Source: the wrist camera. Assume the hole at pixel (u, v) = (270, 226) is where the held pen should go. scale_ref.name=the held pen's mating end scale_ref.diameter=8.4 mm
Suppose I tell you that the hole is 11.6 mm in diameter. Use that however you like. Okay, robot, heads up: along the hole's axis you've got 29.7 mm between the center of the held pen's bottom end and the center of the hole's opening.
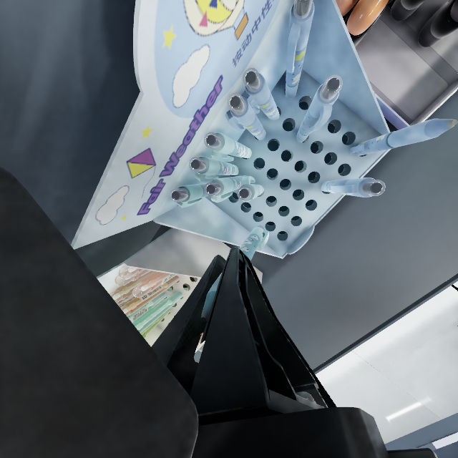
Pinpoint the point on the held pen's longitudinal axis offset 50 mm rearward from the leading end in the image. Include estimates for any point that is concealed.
(250, 245)
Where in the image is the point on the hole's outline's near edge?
(271, 221)
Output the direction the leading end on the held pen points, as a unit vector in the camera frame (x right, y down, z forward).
[0.29, -0.24, 0.93]
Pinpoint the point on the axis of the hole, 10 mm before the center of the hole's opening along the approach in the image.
(270, 229)
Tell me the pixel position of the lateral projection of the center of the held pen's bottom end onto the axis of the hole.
(269, 236)
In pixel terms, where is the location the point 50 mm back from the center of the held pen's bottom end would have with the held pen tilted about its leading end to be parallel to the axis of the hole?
(255, 250)
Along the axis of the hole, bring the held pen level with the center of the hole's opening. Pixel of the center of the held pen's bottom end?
(262, 220)
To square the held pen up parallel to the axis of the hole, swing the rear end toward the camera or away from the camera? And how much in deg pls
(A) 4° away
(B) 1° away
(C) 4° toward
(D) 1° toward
A
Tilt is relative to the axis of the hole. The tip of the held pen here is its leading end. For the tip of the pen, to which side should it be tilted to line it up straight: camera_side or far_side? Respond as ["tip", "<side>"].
["tip", "camera_side"]
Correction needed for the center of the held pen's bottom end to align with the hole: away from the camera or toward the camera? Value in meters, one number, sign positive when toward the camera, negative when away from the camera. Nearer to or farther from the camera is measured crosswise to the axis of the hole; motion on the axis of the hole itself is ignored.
-0.0055
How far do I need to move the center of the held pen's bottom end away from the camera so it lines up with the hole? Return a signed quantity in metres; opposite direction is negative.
0.0055
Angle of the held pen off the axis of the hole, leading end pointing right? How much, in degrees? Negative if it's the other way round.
5
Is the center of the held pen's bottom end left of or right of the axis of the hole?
Left
